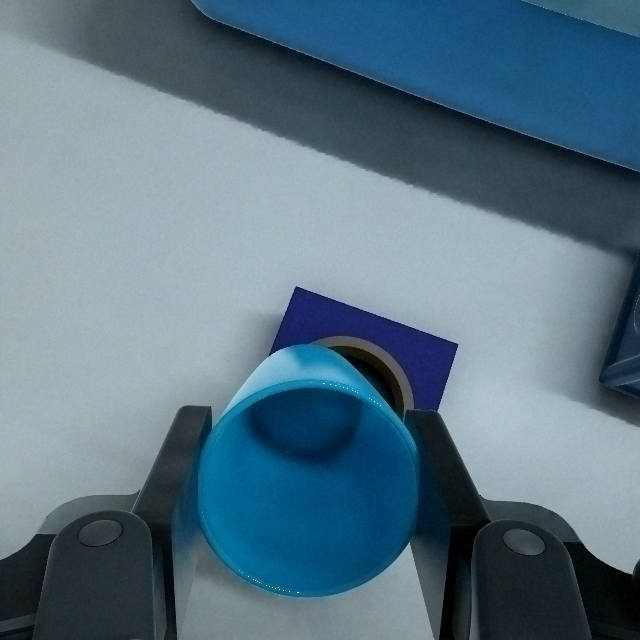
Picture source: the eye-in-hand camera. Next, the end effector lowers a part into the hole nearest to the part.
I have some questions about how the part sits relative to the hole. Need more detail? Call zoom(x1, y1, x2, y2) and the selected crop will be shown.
zoom(150, 190, 510, 550)
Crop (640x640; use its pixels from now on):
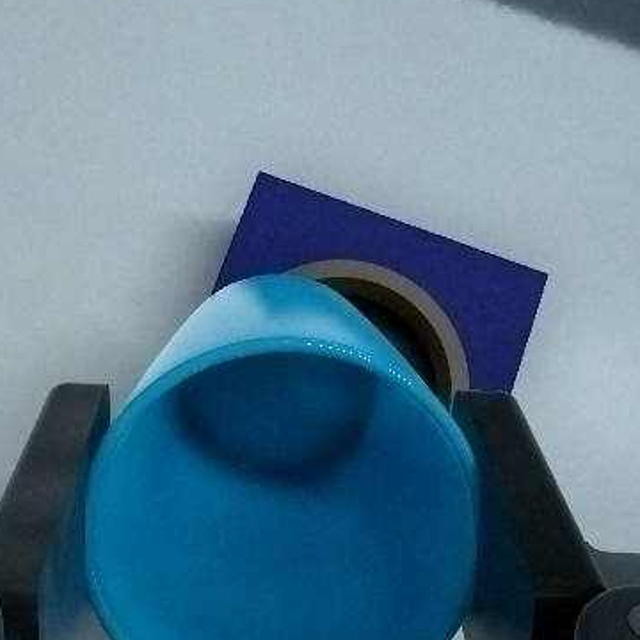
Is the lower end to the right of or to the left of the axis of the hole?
Left
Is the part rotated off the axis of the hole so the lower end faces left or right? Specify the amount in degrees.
1° left
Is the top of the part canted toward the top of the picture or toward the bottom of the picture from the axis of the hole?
Down
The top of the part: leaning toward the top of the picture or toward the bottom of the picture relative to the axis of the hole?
Down
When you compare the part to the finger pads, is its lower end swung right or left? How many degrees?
0°
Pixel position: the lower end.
[276, 376]
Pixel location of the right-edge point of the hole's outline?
[451, 385]
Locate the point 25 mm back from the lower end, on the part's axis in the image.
[279, 436]
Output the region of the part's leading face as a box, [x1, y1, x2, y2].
[170, 272, 382, 477]
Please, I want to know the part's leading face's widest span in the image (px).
212
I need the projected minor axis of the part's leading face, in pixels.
203
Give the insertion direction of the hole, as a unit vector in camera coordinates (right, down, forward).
[-0.03, 0.24, 0.97]
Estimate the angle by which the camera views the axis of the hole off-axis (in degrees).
7
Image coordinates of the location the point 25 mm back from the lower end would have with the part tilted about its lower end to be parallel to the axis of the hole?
[276, 355]
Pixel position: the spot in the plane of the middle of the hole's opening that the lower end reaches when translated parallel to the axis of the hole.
[276, 386]
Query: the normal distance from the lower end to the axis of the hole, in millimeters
10
